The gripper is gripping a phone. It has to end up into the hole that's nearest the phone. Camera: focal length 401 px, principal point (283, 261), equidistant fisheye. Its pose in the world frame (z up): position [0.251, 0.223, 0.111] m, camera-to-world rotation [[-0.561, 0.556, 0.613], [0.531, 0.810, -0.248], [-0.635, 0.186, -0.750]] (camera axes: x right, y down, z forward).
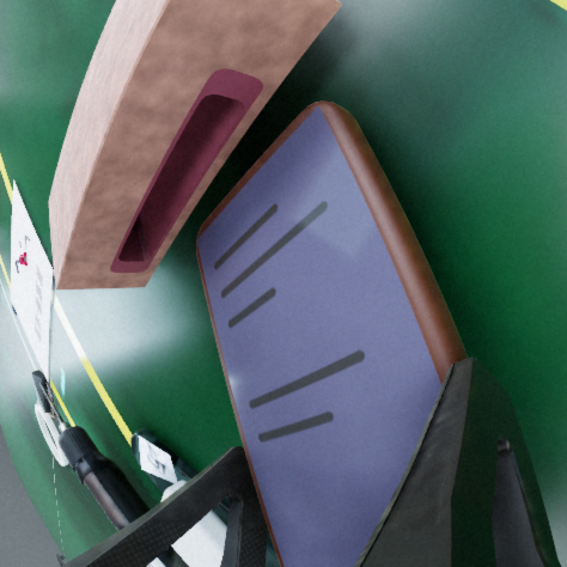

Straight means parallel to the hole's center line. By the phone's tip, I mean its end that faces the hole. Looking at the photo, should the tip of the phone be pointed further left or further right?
It should be pointed further left.
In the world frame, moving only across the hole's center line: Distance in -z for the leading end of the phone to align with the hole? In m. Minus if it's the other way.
-0.019
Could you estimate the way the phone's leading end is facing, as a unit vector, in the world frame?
[-0.08, -0.95, -0.29]
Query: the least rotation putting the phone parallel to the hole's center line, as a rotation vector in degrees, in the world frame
[-4, -1, 4]
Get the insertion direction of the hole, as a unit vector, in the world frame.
[0.00, -0.97, -0.23]
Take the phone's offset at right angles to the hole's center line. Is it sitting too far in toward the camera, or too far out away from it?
Too far in toward the camera
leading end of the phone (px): (255, 172)
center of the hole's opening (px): (169, 193)
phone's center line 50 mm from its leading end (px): (303, 322)
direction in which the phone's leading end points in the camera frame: [-0.28, -0.87, 0.41]
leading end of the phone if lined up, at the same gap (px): (173, 208)
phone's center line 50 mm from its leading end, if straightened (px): (322, 315)
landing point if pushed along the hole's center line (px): (249, 159)
